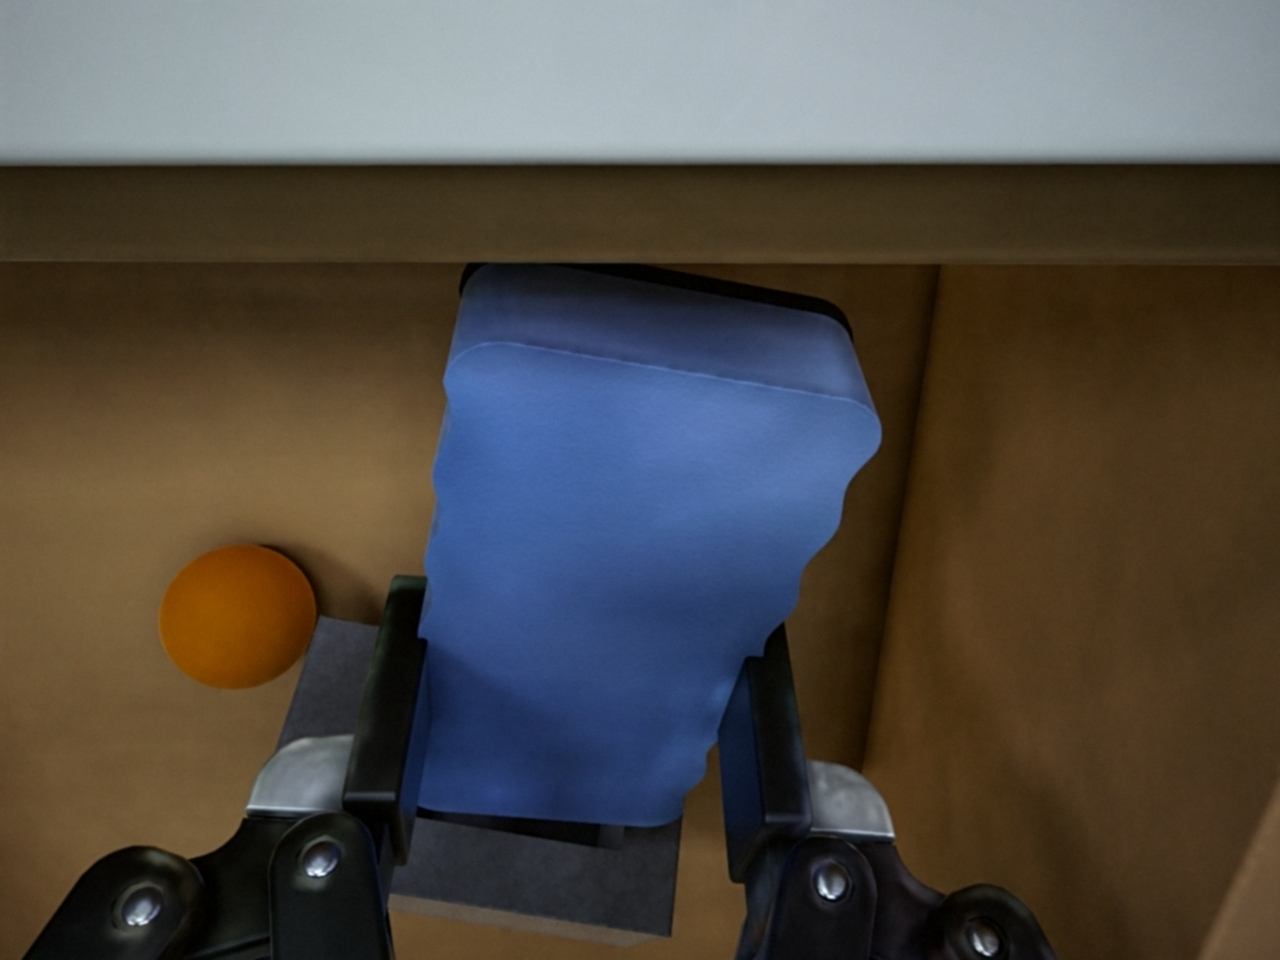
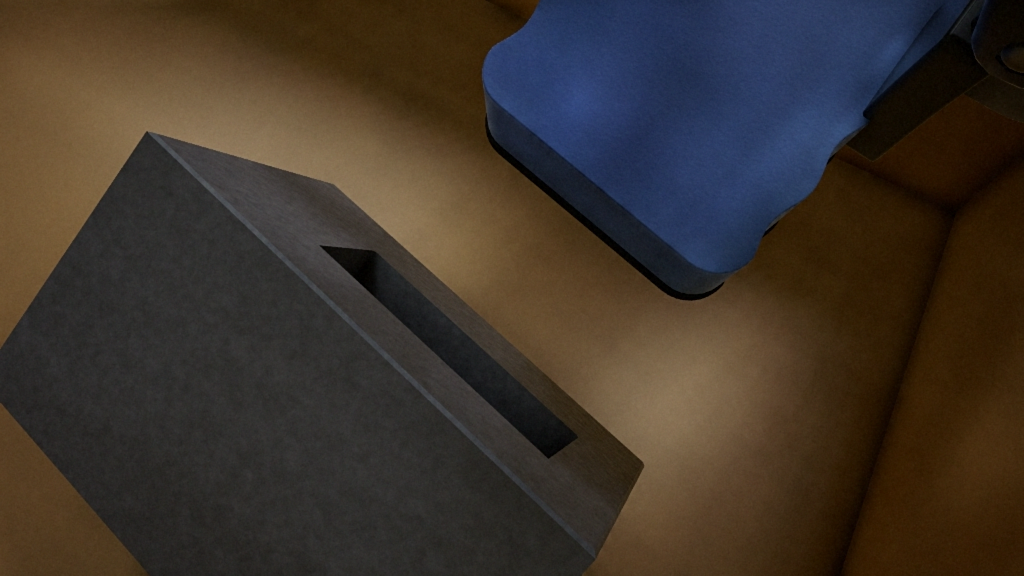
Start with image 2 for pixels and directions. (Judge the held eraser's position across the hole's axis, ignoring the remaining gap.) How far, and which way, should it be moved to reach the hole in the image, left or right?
2.5 mm left
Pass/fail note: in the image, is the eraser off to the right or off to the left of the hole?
Off to the right
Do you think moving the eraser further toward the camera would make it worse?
Yes
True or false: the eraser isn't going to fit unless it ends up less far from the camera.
False
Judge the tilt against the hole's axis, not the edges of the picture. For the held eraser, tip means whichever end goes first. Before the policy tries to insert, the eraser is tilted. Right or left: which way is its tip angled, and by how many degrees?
Left, 3 degrees
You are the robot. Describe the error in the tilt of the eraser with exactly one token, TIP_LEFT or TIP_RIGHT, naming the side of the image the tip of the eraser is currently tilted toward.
TIP_LEFT
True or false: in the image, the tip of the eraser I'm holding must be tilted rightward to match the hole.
True
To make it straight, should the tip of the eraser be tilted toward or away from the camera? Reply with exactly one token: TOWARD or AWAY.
AWAY
